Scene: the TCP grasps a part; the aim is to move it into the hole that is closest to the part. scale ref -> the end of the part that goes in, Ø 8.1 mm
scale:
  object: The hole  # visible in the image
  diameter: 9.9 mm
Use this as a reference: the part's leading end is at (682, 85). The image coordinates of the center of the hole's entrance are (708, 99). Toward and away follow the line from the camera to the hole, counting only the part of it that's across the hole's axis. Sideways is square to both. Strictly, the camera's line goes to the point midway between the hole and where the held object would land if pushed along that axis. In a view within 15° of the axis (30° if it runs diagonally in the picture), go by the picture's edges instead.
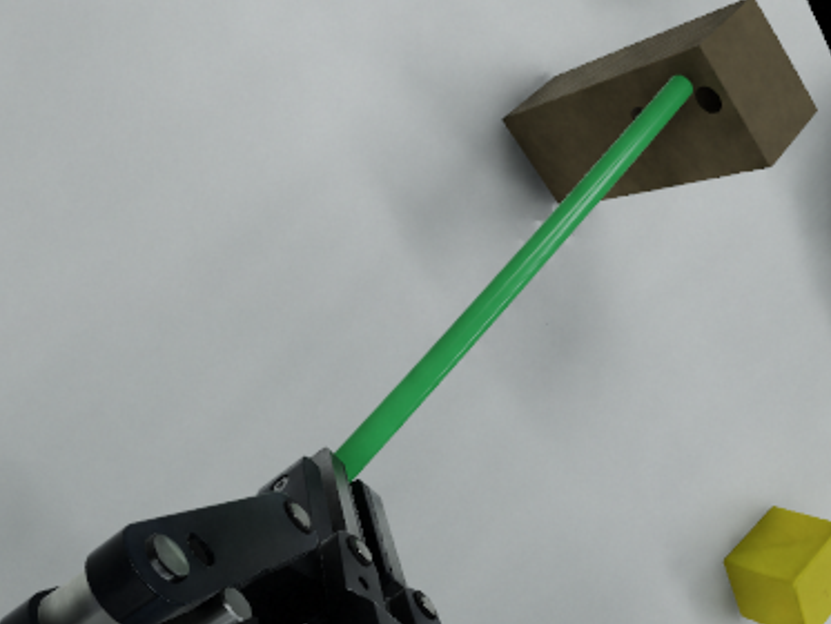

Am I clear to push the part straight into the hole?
Not yet. Tilt the part's rear end 4° toward the top of the picture and 3° nearer to the camera, pivoting on its leading end. Shift the part 9.1 mm toward the bottom of the picture. Then guide it straight in.

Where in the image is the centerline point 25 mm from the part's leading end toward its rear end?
(639, 134)

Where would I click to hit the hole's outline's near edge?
(716, 92)

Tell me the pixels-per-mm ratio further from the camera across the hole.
2.2

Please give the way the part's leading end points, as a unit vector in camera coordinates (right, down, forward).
[0.63, -0.64, 0.44]

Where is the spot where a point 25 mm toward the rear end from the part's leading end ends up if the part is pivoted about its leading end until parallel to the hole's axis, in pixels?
(636, 128)

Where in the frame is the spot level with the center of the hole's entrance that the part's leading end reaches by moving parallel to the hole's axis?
(687, 79)
